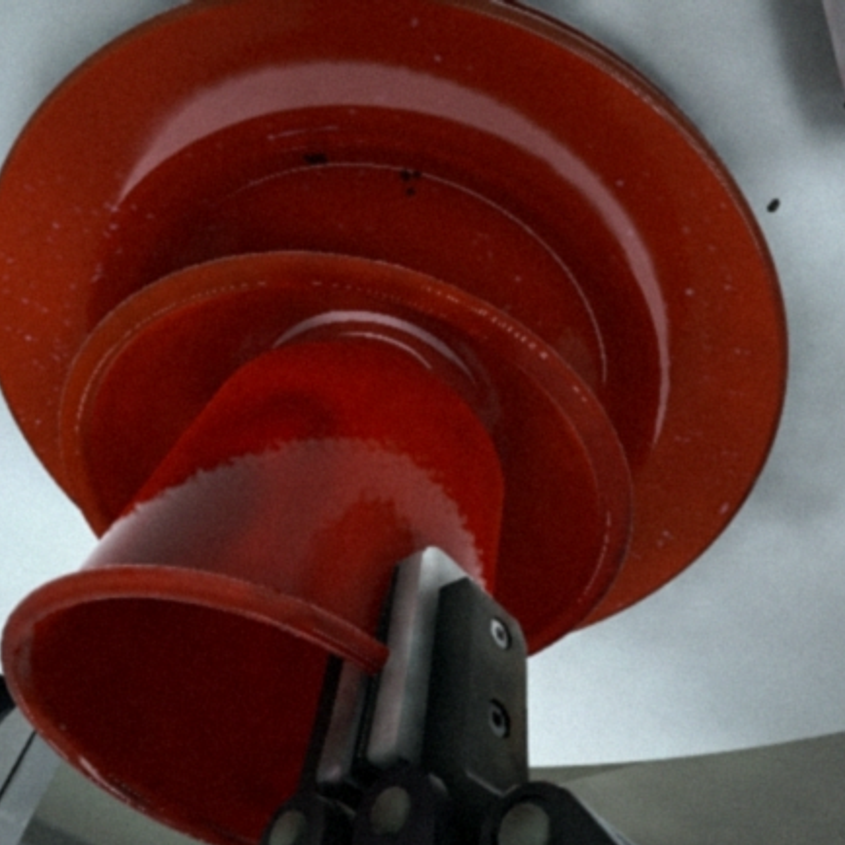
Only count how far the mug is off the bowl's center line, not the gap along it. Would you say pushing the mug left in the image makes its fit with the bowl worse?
No
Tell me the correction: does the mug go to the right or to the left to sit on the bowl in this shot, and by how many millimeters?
To the left, 2 millimeters
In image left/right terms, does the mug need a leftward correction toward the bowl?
Yes
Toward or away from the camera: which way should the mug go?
Away from the camera
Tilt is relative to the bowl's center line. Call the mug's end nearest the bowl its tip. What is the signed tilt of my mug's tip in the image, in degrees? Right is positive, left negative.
4°
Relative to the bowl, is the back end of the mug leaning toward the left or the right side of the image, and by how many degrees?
Toward the left side, 4 degrees
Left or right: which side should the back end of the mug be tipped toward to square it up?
Right
